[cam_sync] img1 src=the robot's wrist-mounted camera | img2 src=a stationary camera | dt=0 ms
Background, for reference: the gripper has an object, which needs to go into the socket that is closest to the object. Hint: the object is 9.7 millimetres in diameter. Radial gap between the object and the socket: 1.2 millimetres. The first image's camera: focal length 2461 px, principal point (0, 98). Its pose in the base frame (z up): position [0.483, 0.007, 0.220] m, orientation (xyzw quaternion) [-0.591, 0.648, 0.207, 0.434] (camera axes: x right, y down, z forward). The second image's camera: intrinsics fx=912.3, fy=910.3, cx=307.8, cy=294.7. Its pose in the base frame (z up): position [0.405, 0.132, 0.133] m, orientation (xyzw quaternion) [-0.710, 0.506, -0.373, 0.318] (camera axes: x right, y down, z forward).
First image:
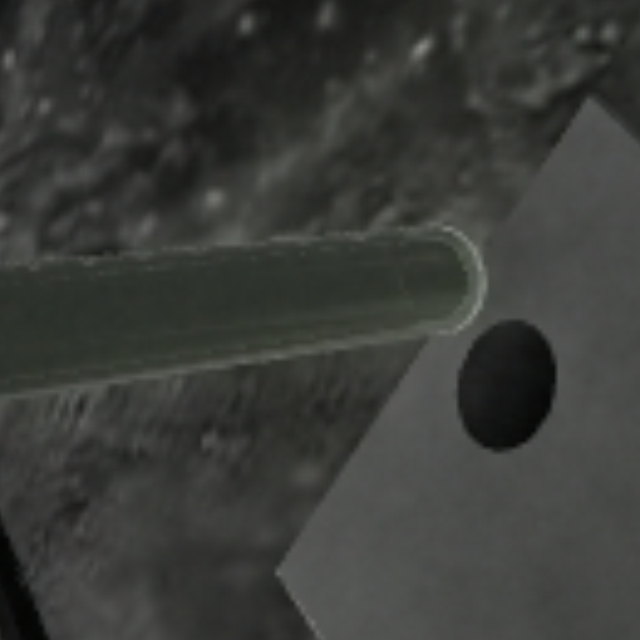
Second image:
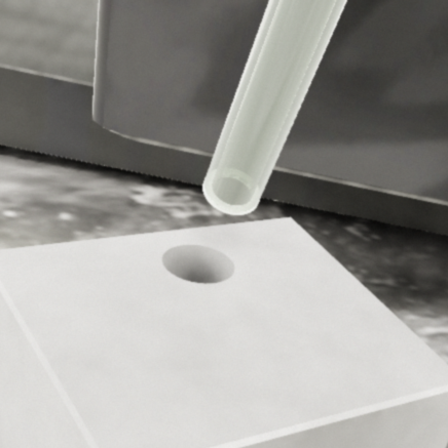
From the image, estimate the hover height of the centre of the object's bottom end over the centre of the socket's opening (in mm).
11

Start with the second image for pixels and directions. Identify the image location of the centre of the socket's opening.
(198, 263)

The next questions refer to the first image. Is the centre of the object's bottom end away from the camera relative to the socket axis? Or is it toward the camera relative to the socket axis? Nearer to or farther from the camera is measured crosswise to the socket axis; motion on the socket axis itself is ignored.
away

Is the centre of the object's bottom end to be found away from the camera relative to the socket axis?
yes

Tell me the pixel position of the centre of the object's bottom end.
(437, 279)

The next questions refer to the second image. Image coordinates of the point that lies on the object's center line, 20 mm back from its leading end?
(265, 106)

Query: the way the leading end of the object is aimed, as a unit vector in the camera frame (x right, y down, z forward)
[-0.33, 0.57, 0.75]

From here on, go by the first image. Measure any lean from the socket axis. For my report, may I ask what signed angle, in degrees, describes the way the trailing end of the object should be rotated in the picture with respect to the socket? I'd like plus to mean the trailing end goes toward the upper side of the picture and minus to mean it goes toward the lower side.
+12°

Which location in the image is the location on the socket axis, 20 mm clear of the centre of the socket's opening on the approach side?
(346, 343)

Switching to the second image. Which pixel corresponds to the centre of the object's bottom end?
(231, 192)

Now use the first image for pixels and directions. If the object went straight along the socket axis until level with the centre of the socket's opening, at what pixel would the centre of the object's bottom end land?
(519, 303)

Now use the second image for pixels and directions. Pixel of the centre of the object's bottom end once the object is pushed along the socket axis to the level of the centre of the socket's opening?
(221, 246)

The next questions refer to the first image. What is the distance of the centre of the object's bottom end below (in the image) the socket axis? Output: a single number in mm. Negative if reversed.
-8

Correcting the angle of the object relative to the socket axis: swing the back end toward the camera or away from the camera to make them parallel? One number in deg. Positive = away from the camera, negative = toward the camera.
17

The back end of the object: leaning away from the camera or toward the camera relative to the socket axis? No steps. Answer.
toward

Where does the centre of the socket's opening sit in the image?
(505, 385)

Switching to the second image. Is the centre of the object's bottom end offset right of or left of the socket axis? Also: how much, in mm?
3 mm right
